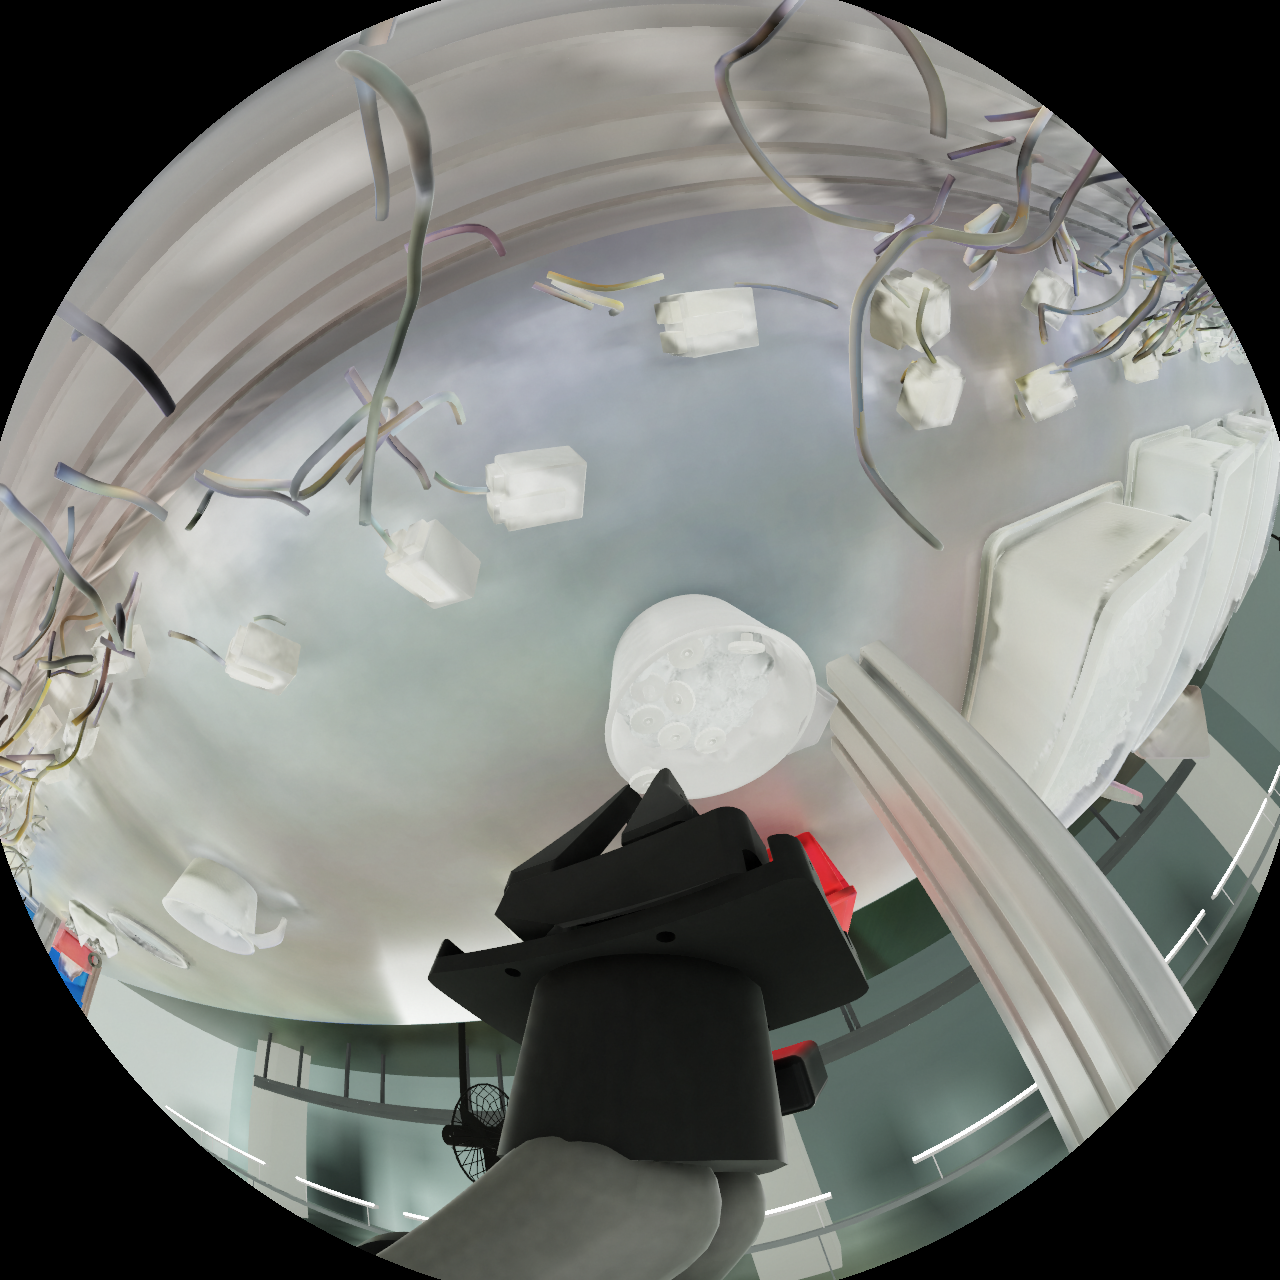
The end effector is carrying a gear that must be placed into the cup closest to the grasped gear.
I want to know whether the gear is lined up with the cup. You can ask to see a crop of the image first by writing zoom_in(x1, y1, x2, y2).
zoom_in(410, 550, 930, 1070)
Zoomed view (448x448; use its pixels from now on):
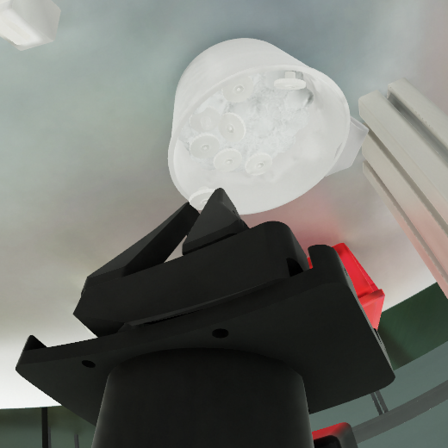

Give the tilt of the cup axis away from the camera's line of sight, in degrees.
45.5

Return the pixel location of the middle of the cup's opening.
(264, 151)

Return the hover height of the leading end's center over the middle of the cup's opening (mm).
3.6

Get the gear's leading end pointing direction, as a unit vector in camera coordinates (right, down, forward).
[-0.18, -0.64, 0.75]

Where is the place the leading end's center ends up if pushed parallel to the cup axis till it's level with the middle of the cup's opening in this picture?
(201, 184)

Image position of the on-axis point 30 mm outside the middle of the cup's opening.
(286, 195)

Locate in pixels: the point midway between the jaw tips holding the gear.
(209, 204)

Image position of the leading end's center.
(203, 189)

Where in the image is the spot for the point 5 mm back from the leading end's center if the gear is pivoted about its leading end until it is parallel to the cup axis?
(205, 196)

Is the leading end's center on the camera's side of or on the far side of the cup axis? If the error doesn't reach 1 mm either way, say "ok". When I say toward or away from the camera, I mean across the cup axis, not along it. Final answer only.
far side

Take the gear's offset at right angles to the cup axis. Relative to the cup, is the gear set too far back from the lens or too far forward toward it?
Too far back from the lens, 6.1 mm.

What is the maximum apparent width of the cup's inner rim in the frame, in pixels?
182

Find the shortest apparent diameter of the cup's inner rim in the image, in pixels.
129

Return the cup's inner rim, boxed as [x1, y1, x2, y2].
[174, 70, 345, 212]

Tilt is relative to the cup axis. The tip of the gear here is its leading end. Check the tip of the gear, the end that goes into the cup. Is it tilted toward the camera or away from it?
Toward the camera

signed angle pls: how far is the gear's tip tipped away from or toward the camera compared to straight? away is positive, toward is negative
-9.6°
